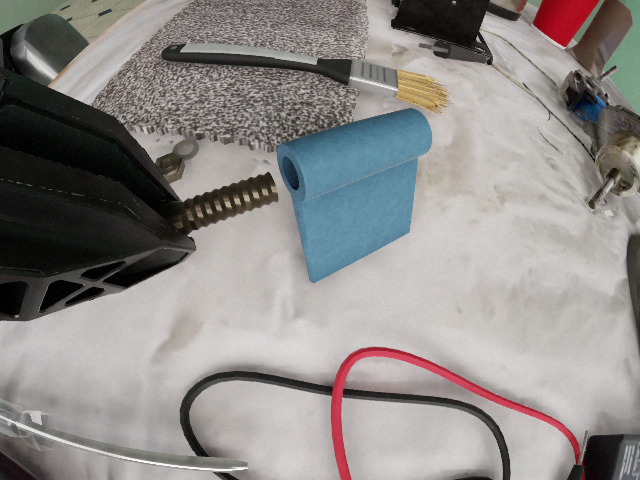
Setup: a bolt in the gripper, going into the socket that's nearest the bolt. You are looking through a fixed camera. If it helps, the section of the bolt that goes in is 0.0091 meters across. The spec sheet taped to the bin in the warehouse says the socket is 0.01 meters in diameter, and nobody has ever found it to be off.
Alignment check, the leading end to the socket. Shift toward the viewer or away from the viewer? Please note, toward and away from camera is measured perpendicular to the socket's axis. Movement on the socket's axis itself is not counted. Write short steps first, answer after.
Leading end at (272, 187), socket at (290, 173)
Gap along the axis ≈ 7.4 mm
Pushed straight in, it lands at (297, 177)
Its miss has a component of 5.7 px toward the viewer
Scale that way ≈ 1.26 px/mm
Offset = 5.7 / 1.26 = 4.5 mm
So: away

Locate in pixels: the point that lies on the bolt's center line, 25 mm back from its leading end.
(178, 219)

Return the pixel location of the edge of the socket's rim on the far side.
(285, 175)

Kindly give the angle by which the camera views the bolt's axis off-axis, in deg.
77°

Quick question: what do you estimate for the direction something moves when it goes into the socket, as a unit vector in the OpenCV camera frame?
[0.85, -0.40, 0.34]

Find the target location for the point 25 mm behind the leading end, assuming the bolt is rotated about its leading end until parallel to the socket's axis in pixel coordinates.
(180, 225)

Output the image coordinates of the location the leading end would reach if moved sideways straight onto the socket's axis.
(265, 182)
